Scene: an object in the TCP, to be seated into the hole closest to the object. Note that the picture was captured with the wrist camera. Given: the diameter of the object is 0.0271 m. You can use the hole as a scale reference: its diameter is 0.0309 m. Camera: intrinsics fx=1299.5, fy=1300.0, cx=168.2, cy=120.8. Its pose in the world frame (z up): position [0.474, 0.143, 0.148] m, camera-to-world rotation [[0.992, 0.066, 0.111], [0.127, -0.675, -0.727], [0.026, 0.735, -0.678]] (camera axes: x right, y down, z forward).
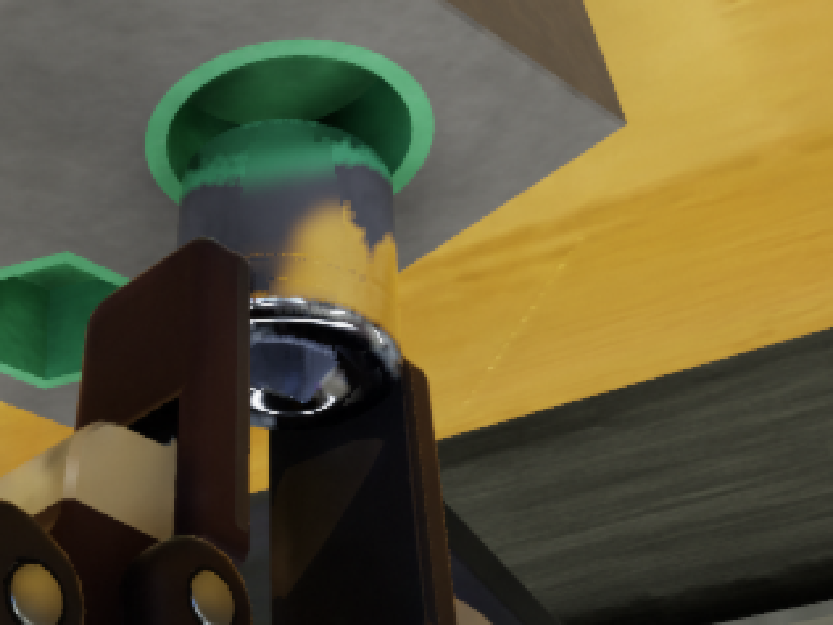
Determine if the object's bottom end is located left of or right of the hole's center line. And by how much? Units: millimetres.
1 mm left
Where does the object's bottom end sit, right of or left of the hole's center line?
Left
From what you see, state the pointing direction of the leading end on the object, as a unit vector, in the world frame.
[0.10, 0.01, -0.99]
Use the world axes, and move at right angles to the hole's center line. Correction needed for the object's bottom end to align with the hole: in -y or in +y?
+y
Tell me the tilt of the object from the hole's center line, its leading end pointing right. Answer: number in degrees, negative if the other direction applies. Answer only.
6
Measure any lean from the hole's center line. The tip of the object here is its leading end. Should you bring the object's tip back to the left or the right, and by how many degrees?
The left, 6°
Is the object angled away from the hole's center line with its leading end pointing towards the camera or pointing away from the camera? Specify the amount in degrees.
1° away
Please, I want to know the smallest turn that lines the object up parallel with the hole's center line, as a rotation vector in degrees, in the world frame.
[0, 6, 0]
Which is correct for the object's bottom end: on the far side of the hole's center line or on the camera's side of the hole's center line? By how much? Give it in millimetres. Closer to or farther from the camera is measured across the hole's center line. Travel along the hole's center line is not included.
7 mm to the far side
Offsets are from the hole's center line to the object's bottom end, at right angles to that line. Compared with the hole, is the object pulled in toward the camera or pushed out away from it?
Pushed out
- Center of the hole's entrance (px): [288, 143]
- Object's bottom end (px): [286, 189]
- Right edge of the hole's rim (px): [412, 129]
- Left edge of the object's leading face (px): [182, 192]
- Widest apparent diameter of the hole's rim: 247 px
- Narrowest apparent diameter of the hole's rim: 162 px
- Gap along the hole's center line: 1 mm
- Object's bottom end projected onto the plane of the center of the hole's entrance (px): [285, 180]
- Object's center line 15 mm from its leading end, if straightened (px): [297, 284]
